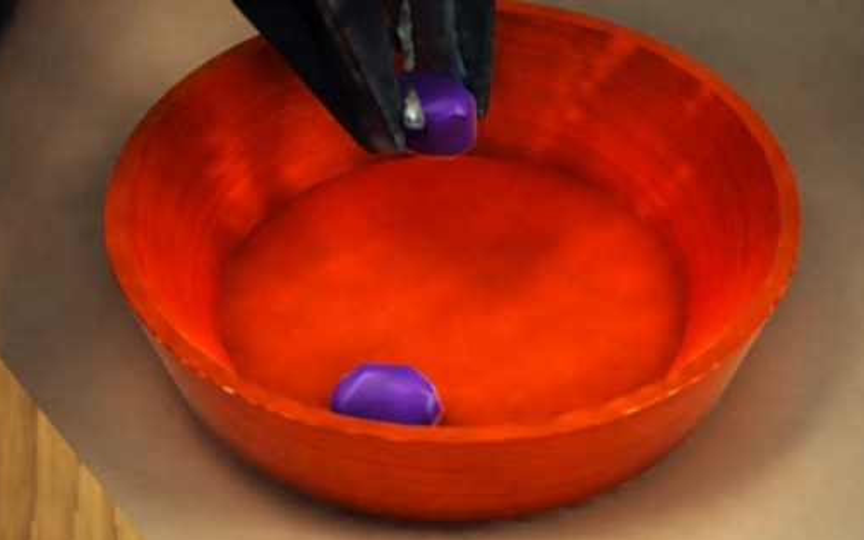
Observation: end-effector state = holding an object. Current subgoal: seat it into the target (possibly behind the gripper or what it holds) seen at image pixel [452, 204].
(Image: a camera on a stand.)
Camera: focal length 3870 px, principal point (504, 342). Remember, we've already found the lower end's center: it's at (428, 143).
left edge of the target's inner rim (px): (125, 204)
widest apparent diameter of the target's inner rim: 649 px
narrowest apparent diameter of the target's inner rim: 412 px
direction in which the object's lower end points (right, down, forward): [0.03, 0.84, 0.53]
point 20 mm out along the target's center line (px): (452, 89)
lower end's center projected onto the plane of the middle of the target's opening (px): (428, 177)
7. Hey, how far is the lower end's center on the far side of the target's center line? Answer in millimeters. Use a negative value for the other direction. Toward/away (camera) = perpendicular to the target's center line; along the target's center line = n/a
+5.8
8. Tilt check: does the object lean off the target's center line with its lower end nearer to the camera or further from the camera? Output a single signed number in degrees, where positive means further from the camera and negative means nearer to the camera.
-9
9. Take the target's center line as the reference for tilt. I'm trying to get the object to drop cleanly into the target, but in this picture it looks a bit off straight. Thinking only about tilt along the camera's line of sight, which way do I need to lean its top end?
Toward the camera
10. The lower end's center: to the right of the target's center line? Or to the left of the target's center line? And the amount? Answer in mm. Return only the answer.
left, 3.3 mm
